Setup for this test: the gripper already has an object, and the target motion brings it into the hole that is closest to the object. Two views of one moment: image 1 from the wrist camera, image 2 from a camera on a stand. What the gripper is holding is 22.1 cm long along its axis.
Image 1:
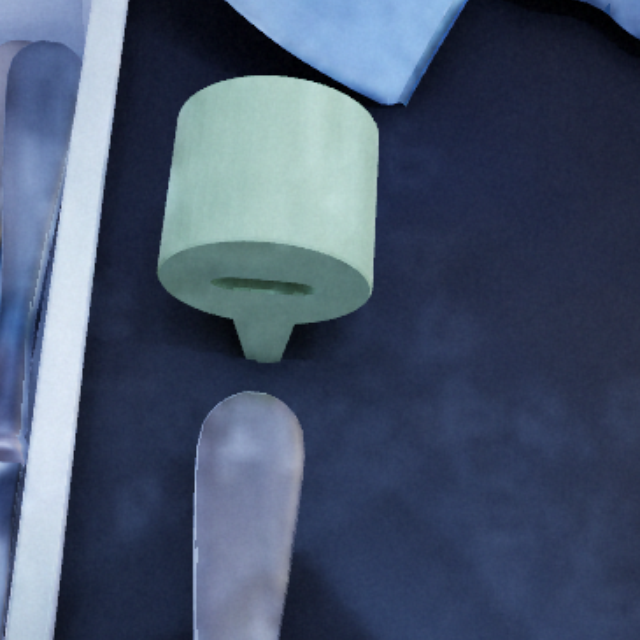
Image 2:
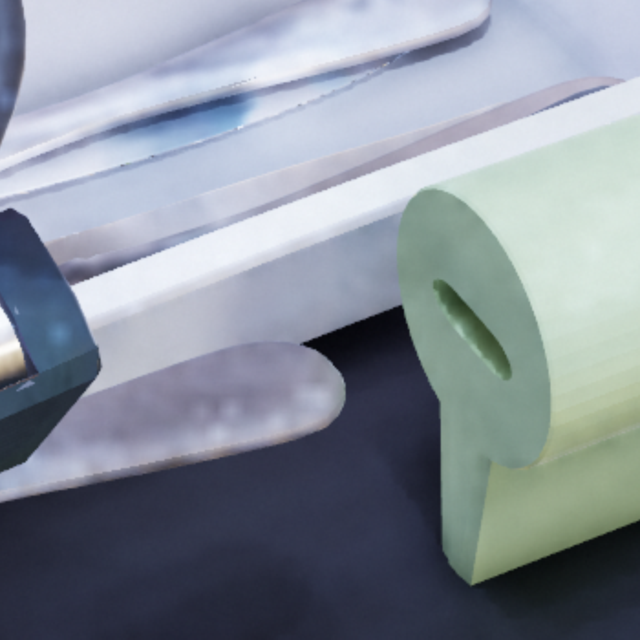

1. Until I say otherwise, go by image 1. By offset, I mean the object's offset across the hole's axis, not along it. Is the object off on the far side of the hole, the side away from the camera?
No

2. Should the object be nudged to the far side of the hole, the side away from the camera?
Yes

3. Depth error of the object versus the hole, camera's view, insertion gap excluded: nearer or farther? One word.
nearer

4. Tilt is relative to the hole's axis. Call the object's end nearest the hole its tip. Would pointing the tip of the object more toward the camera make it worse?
No

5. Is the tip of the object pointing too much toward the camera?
No

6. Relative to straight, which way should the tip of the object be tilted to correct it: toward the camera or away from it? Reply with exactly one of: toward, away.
toward
